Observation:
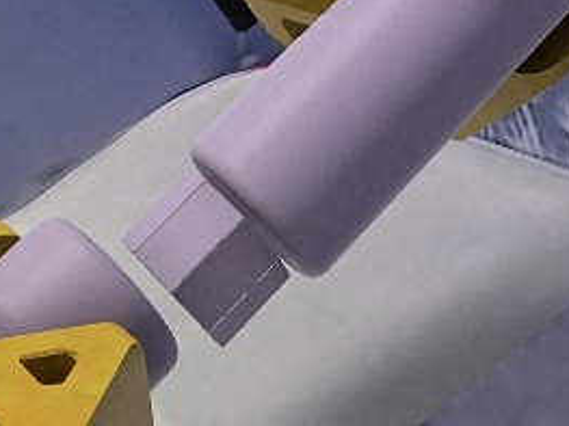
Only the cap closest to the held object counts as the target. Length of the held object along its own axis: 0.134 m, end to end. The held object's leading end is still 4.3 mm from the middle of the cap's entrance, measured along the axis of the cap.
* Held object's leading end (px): (170, 293)
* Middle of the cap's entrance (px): (116, 283)
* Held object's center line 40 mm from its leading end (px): (403, 53)
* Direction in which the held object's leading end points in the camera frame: [-0.70, 0.66, -0.26]
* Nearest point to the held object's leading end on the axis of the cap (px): (145, 255)
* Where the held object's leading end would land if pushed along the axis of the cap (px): (143, 321)
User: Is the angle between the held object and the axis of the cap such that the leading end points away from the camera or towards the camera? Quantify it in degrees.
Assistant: Away, 9°
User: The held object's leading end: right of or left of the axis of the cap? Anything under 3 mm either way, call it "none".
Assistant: Right
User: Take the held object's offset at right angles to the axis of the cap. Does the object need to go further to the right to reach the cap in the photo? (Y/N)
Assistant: N
